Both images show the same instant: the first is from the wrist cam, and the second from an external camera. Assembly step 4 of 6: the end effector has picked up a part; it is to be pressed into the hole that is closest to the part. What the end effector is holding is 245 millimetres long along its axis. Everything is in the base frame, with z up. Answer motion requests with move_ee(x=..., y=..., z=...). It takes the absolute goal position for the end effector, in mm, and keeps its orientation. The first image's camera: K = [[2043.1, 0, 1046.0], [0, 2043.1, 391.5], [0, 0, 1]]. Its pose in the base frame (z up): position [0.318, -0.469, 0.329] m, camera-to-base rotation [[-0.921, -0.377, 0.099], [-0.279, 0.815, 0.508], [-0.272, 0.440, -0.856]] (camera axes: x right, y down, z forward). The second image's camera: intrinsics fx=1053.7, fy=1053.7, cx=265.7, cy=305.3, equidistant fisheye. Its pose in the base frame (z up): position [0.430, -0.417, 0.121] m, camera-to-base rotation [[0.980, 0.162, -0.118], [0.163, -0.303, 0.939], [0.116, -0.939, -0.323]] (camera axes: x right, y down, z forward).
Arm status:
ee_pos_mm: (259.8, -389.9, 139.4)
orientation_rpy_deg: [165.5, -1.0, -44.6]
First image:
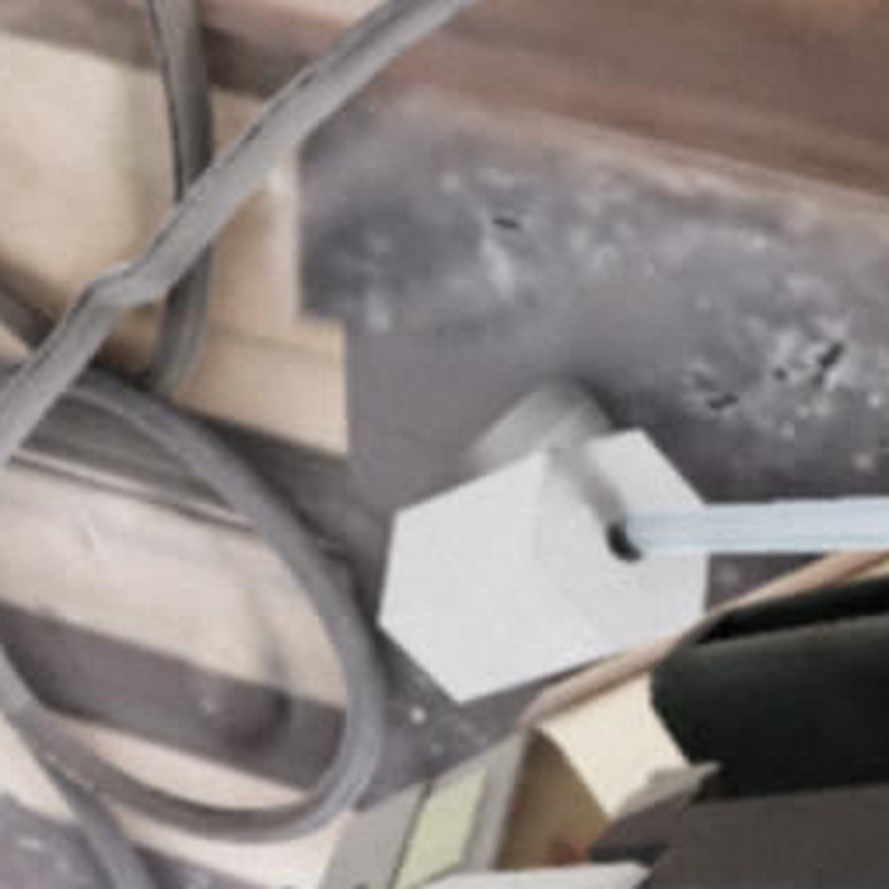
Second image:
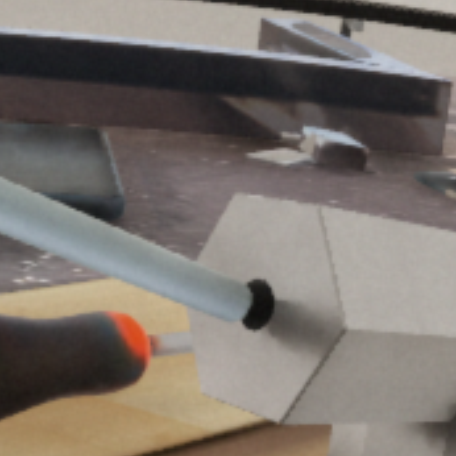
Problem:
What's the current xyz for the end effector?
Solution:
(259.8, -389.9, 139.4)

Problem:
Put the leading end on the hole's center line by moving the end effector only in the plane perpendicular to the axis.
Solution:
move_ee(x=259.7, y=-389.7, z=139.7)

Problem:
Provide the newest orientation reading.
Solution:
[165.5, -1.0, -44.6]
